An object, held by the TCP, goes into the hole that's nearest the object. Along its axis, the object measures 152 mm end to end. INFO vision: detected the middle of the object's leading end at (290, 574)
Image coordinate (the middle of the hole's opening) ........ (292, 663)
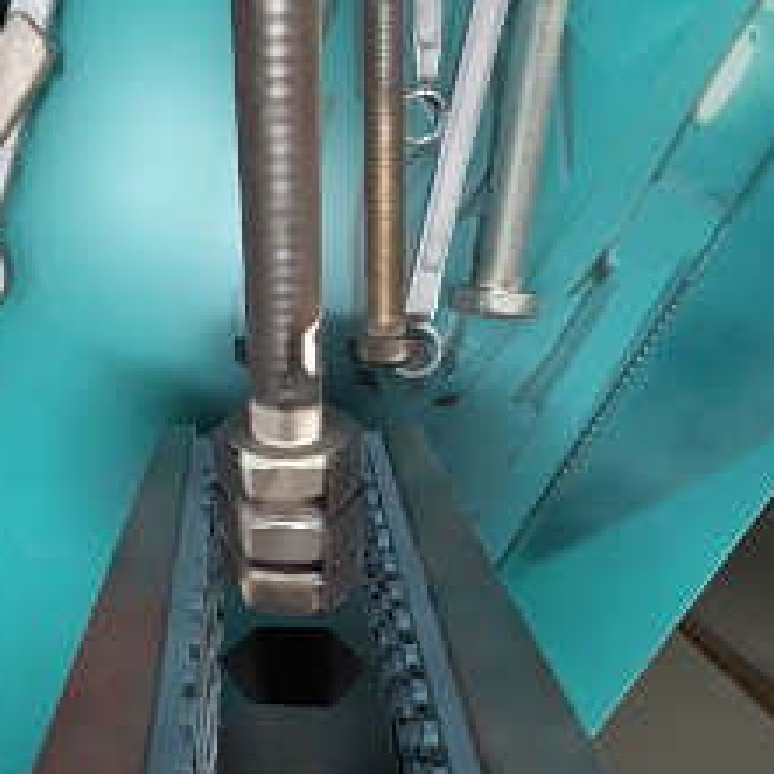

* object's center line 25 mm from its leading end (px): (286, 412)
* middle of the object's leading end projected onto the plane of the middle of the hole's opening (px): (293, 662)

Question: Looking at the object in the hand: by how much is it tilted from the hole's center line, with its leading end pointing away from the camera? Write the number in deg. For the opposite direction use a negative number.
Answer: 11

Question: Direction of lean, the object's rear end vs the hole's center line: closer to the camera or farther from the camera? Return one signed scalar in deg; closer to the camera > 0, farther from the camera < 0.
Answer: 11
